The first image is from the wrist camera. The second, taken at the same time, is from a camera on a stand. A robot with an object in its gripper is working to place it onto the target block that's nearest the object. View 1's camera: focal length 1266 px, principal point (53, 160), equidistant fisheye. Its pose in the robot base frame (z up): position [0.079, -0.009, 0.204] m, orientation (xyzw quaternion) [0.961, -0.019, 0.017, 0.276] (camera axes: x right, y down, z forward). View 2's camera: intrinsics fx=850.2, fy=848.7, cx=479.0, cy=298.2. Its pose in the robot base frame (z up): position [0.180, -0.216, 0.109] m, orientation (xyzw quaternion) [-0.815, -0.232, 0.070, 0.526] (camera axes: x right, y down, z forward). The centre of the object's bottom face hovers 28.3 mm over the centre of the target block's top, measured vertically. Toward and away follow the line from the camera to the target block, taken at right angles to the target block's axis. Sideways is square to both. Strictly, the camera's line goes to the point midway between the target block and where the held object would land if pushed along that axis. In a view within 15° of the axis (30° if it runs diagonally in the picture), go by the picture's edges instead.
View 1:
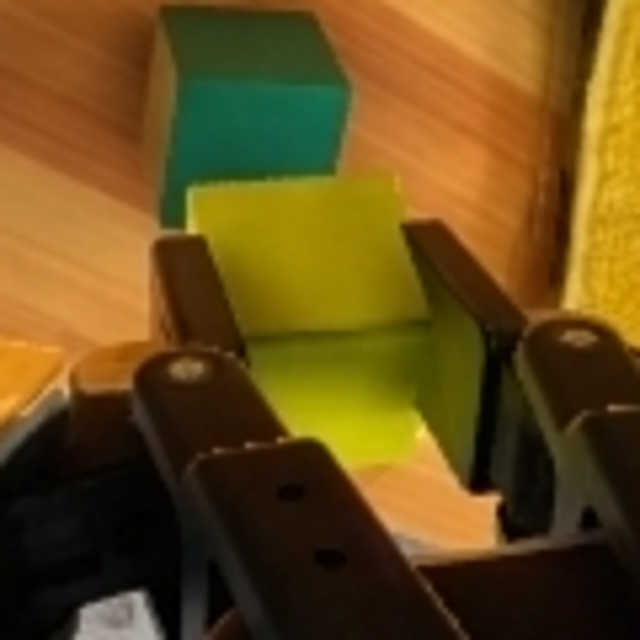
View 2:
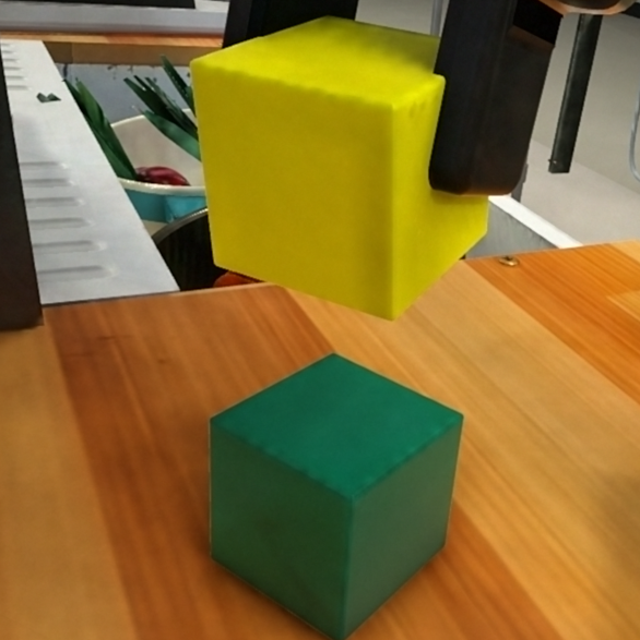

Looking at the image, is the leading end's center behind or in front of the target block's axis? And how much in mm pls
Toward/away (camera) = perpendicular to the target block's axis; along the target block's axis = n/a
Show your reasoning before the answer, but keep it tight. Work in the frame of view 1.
View 1: leading end at (286, 253), target block at (255, 160)
View 2: leading end at (357, 249), target block at (341, 414)
Let g be the gap along the axis, d the offset away from view 1's camera, and s the offset to the right in view 1
s ≈ 0.1 mm
In view 1 it looks 14.3 mm out along the axis: 0.56 g + 0.83 d = 14.3
In view 2 it looks 24.3 mm out along the axis: 0.82 g - 0.55 d - 0.14 s = 24.3
Solving: g = 28.4 mm, d = -1.9 mm
Answer: in front, 1.9 mm
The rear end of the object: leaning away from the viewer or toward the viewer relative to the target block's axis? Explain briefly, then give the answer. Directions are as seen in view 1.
If it were straight, the object would be seen about 38° from end-on
It's seen about 45° from end-on
Its rear end leans 45 - 38 = 7° away from the viewer, so its leading end points toward the viewer
Answer: away
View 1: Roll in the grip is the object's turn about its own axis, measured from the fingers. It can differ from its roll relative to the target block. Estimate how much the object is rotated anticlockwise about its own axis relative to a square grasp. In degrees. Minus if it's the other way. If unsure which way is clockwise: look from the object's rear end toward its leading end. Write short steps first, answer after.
Across its leading end, its midline runs from (187, 260) to (383, 245)
Square in the fingers, that would run from (187, 258) to (382, 247)
So it's rolled about 2° anticlockwise
Answer: 2
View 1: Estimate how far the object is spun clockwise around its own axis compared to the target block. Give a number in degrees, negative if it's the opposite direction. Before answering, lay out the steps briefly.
Across its leading end, its midline runs from (187, 260) to (383, 245)
Matched to the target block, that would run from (188, 250) to (380, 255)
So it's rolled about 8° anticlockwise
Answer: -8
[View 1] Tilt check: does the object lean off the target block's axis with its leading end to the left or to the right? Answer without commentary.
right
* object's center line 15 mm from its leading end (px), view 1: (304, 327)
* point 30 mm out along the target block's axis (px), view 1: (291, 269)
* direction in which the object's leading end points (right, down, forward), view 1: [-0.03, -0.63, 0.78]
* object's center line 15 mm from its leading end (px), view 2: (355, 155)
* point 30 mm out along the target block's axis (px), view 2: (353, 243)
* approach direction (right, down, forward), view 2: [-0.13, 0.89, 0.44]
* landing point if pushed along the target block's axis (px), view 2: (345, 408)
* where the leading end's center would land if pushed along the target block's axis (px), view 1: (253, 151)
